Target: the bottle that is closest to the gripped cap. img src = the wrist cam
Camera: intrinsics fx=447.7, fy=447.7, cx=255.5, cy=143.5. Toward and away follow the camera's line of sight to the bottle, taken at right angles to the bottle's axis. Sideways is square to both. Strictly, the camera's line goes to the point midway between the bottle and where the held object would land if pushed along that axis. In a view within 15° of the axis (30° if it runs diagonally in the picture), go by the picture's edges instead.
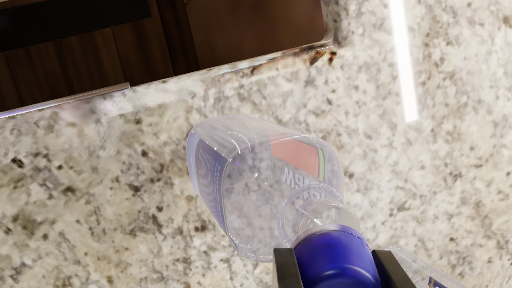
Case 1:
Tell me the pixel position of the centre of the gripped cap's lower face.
(328, 256)

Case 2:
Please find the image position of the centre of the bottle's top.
(332, 234)

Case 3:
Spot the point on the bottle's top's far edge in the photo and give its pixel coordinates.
(353, 251)

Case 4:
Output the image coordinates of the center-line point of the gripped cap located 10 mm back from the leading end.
(332, 275)

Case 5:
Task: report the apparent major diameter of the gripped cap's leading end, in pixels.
83 px

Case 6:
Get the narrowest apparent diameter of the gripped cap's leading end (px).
63 px

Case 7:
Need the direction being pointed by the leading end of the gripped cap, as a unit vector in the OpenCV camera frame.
[0.00, -0.45, 0.89]

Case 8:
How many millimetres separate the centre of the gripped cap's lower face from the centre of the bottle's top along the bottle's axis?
10 mm

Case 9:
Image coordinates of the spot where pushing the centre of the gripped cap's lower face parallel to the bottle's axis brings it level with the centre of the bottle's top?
(317, 246)

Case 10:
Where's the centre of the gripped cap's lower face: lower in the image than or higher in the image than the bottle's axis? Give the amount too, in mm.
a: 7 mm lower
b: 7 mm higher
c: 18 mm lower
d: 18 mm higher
a

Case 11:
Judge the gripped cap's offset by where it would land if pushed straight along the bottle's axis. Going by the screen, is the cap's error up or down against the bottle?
The error is down on the screen.

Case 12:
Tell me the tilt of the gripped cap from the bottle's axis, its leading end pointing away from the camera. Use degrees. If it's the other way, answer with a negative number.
1

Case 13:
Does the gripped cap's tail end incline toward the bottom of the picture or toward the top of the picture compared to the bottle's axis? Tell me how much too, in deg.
Down, 25 degrees

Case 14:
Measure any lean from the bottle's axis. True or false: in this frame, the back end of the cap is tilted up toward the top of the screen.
False

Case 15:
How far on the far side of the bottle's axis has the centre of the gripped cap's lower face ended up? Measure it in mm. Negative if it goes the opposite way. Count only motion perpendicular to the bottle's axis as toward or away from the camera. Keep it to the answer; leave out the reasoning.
-2
